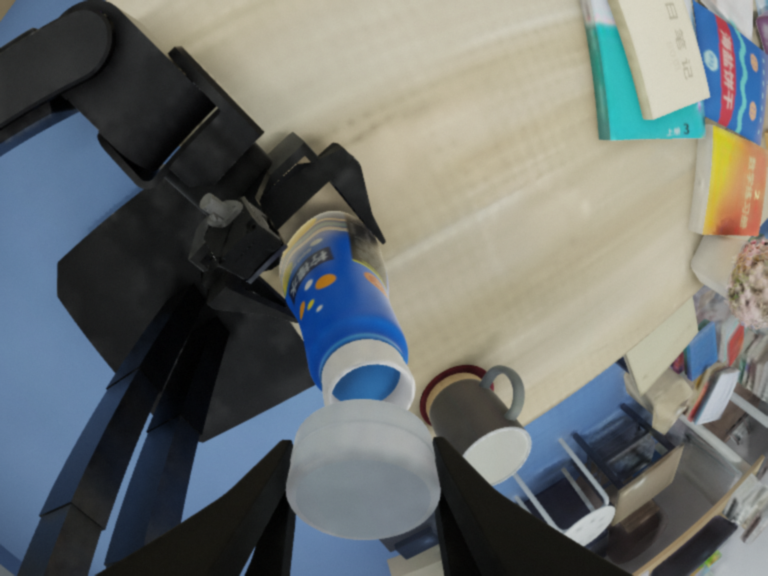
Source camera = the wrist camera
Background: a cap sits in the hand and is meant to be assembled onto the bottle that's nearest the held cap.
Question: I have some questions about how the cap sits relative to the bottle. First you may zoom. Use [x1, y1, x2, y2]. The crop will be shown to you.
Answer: [240, 280, 500, 540]
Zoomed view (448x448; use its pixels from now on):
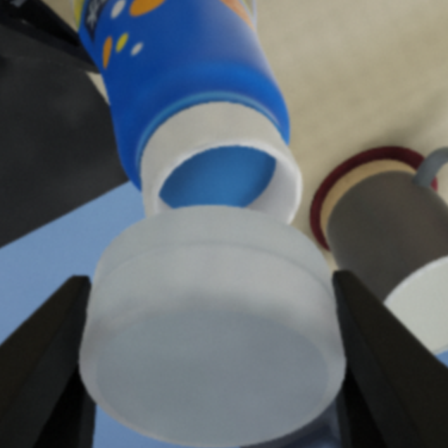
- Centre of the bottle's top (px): (226, 204)
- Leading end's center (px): (212, 294)
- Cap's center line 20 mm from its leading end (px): (212, 385)
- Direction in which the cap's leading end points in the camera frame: [-0.03, -0.37, 0.93]
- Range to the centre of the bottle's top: 14.7 cm
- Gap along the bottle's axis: 32.1 mm
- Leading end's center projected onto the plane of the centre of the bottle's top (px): (186, 189)
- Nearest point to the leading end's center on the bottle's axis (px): (260, 307)
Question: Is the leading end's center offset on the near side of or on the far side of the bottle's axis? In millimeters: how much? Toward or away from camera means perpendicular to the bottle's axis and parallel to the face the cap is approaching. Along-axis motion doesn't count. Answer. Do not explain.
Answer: Near side, 6.6 mm
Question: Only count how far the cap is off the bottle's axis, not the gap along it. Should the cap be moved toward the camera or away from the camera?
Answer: away from the camera
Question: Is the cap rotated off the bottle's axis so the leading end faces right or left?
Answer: Right
